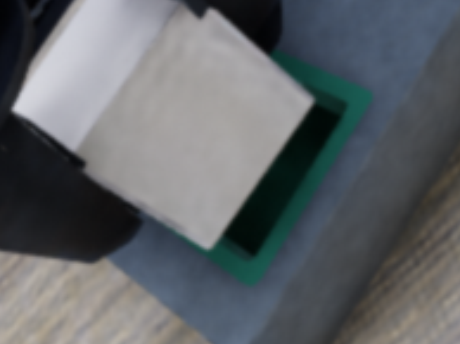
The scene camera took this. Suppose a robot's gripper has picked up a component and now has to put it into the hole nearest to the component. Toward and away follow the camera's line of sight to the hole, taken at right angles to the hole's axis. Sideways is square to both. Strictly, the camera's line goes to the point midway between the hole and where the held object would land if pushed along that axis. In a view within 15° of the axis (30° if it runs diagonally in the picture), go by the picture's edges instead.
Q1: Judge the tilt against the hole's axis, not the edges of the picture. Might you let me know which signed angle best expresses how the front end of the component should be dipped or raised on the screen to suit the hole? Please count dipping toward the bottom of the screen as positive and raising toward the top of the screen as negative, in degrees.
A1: -5°

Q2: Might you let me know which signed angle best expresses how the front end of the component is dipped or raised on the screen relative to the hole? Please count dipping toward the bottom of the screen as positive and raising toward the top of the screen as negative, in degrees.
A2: +5°

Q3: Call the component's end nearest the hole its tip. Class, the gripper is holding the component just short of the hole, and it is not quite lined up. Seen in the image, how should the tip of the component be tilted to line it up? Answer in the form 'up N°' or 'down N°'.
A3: up 5°

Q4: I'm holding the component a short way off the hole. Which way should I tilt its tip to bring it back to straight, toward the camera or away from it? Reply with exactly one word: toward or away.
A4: away

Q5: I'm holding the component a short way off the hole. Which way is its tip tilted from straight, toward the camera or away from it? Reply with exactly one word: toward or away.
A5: toward

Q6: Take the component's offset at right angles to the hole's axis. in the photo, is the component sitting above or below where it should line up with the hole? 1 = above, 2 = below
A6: 2
